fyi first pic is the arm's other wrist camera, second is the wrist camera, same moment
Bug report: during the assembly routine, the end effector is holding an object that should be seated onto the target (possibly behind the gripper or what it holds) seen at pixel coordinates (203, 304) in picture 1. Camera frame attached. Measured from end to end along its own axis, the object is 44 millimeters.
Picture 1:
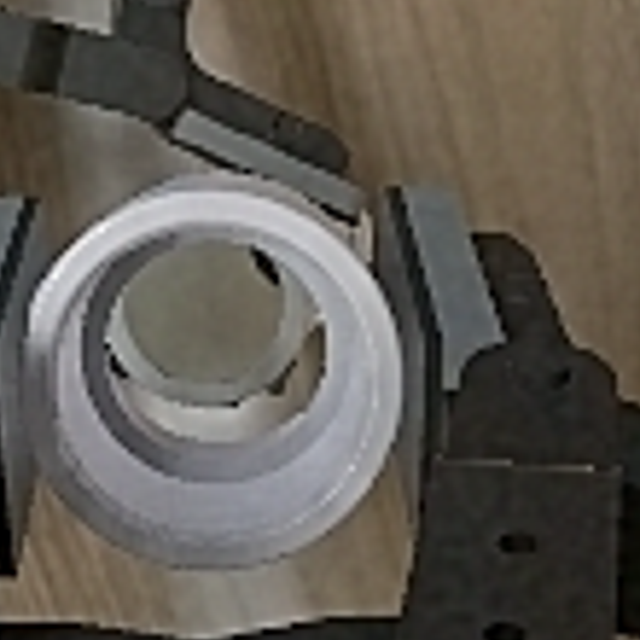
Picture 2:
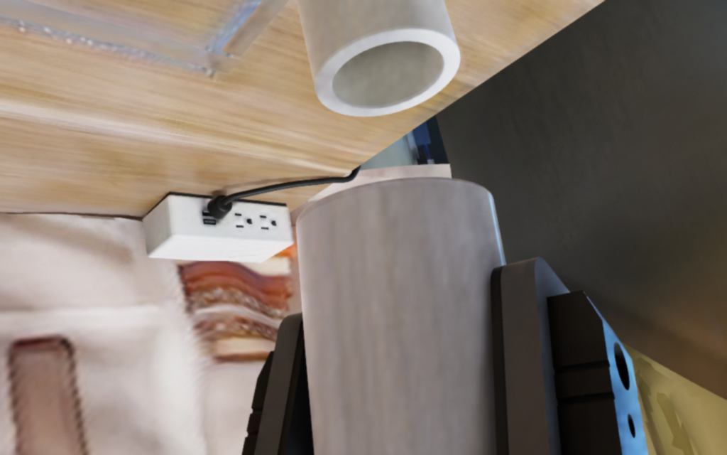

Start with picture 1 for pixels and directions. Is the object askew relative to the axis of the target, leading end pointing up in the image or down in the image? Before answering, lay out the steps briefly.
Leading end at (221, 322)
30 mm back along its center line: (213, 361)
If it were straight, that would be at (185, 348)
The difference has a component of 12.5 px down in the image
At about 10.49 px/mm, that's 12.5 / 10.49 = 1.2 mm
Its back end leans asin(1.2 / 30) = 2° that way, so its leading end points up in the image
Final answer: Up
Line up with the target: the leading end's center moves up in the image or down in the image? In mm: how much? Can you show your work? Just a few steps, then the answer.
Leading end at (221, 322), target at (203, 304)
Gap along the axis ≈ 24.7 mm
Pushed straight on, it lands at (243, 306)
Its miss has a component of 1.7 px down in the image
Scale that way ≈ 7.82 px/mm
Offset = 1.7 / 7.82 = 0.2 mm
Final answer: Up, 0.2 mm
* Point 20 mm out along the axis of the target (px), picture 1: (181, 316)
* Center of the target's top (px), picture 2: (388, 79)
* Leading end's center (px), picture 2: (394, 214)
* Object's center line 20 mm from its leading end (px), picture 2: (409, 330)
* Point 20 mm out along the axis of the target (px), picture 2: (413, 178)
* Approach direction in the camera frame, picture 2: [-0.21, -0.93, 0.31]
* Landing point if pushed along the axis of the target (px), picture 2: (364, 91)
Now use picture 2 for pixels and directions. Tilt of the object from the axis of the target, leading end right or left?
Right
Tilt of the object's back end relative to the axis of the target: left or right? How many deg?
Left, 6°
